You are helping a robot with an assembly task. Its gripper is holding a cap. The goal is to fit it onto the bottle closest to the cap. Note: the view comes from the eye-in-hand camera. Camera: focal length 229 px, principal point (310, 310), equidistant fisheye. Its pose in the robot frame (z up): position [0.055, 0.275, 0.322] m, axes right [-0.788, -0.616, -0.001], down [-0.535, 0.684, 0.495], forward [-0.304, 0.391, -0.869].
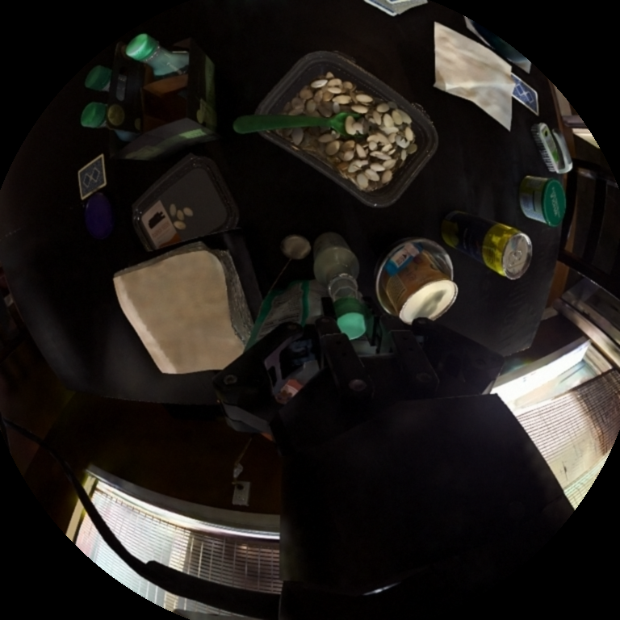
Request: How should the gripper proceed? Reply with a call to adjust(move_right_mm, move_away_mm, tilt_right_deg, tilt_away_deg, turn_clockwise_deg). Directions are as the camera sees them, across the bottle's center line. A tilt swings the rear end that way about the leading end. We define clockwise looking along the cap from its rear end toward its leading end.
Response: adjust(2.3, -2.8, 0, -5, 0)
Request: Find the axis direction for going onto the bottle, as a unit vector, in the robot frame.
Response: [0.00, 0.00, -1.00]
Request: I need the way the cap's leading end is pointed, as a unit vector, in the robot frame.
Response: [0.07, -0.04, -1.00]
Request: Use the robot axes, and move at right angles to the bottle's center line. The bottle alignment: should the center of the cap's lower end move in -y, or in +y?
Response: -y
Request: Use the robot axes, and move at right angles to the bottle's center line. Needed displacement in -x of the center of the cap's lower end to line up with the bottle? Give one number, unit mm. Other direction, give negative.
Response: -1.0
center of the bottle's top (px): (345, 297)
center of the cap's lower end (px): (346, 310)
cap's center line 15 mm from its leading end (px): (349, 323)
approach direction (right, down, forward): [0.00, -0.50, 0.87]
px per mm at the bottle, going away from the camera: 1.1
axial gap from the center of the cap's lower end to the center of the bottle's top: 14.8 mm
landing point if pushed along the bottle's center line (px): (343, 301)
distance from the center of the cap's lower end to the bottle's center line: 3.6 mm
